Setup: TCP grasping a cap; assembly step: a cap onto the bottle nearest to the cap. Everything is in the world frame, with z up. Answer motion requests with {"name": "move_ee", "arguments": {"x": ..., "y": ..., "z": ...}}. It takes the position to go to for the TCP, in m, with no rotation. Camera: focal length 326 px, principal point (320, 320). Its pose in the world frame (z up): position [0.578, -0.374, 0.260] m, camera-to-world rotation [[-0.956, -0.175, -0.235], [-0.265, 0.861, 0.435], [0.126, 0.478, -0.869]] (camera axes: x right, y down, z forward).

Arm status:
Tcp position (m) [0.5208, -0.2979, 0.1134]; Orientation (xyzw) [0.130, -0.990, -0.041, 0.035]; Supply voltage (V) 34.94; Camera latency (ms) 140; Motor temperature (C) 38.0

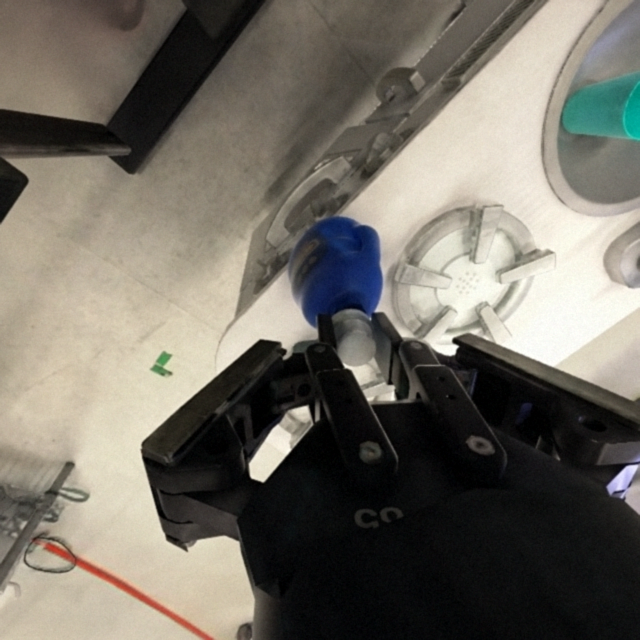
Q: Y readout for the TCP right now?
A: -0.2979 m

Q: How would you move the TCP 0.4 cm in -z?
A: {"name": "move_ee", "arguments": {"x": 0.5208, "y": -0.2979, "z": 0.1094}}

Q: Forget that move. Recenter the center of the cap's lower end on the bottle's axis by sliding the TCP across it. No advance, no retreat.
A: {"name": "move_ee", "arguments": {"x": 0.5209, "y": -0.3024, "z": 0.1134}}
